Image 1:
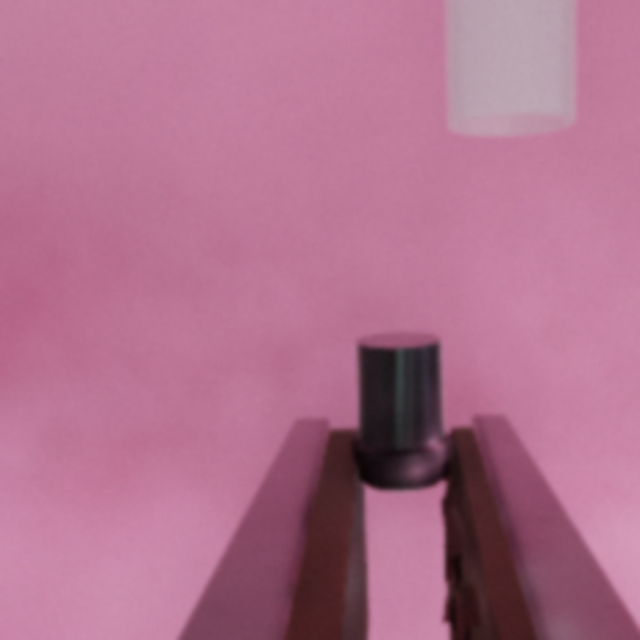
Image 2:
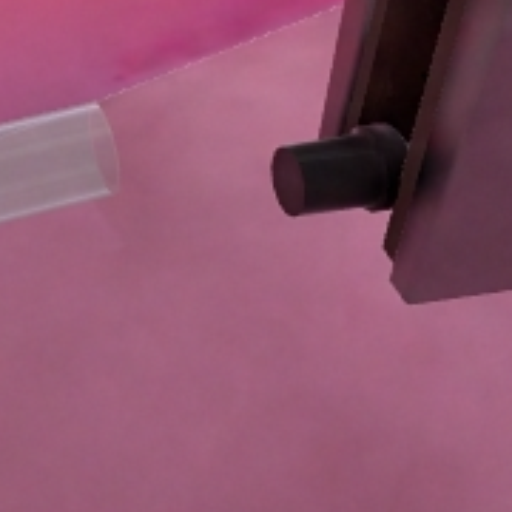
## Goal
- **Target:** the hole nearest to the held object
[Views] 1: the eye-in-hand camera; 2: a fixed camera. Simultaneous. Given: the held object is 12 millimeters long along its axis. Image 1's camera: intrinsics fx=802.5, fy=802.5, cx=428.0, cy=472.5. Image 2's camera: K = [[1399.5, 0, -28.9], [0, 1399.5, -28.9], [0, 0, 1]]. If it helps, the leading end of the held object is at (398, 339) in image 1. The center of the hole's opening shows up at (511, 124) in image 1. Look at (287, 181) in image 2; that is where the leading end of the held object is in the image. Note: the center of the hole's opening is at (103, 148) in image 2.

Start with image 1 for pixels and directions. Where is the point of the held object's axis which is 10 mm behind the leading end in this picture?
(402, 456)
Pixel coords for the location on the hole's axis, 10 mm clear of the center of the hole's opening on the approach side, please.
(512, 262)
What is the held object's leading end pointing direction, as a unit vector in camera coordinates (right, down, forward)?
[-0.02, -0.94, -0.34]
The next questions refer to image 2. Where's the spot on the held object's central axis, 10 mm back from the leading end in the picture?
(378, 167)
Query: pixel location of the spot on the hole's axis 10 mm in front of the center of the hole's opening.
(195, 125)
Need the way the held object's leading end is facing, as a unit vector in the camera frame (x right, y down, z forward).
[-0.97, 0.11, -0.24]
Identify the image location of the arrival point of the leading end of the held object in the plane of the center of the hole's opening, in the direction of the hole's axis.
(136, 220)
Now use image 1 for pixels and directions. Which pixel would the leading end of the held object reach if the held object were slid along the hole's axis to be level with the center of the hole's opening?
(389, 132)
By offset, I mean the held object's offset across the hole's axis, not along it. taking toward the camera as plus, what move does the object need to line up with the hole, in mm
+1 mm
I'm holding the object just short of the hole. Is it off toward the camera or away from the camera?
It's off away from the camera.
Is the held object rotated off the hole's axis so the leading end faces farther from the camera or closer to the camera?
Closer
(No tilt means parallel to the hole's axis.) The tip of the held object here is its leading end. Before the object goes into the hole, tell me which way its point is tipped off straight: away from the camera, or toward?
Toward
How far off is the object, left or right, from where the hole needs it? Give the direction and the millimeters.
9 mm left
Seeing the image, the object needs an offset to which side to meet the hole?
The right
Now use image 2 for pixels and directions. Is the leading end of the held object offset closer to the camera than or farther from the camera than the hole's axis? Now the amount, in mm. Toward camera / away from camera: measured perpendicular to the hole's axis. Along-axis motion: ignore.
6 mm closer
